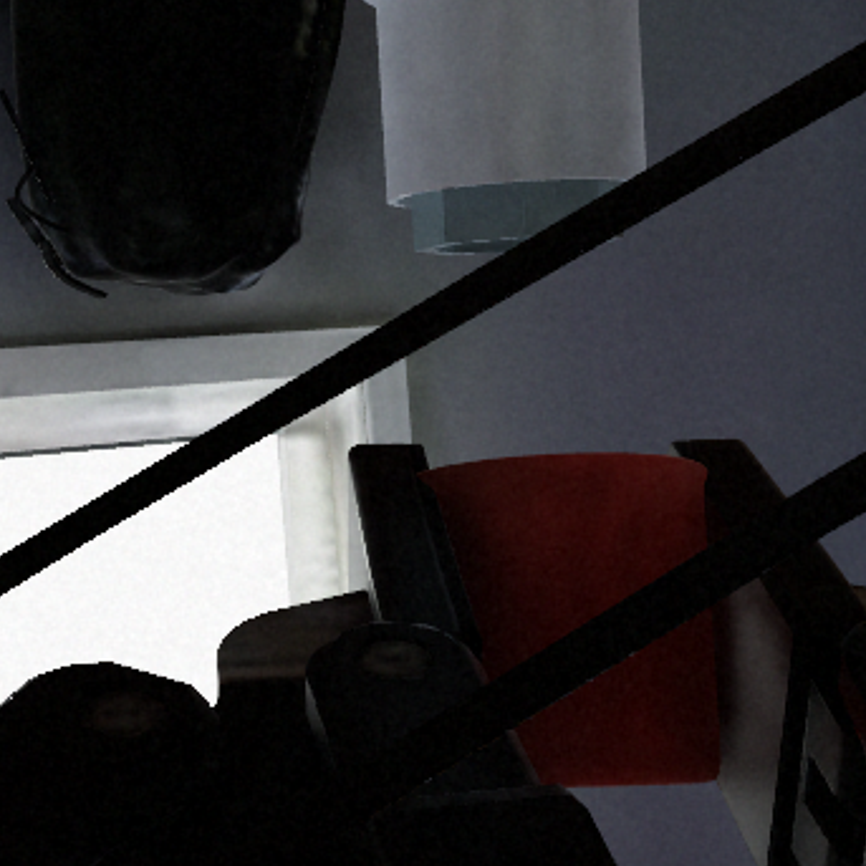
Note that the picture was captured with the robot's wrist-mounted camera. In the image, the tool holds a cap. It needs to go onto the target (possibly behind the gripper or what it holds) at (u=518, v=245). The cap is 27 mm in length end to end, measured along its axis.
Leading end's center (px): (552, 476)
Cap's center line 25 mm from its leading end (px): (570, 766)
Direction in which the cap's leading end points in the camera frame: [-0.02, -0.98, 0.20]
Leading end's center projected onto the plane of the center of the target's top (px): (540, 238)
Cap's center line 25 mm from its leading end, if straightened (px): (567, 760)
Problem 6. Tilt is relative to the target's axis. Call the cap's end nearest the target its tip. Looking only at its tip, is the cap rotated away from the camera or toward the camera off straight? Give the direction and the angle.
Away from the camera, 11.2°
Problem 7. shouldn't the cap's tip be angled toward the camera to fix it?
yes
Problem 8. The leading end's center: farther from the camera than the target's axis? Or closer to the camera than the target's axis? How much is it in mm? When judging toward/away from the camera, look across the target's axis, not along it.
Unclear from this view: probably between 17.0 mm closer and 3.0 mm closer. I'd look again from closer, or from another side.
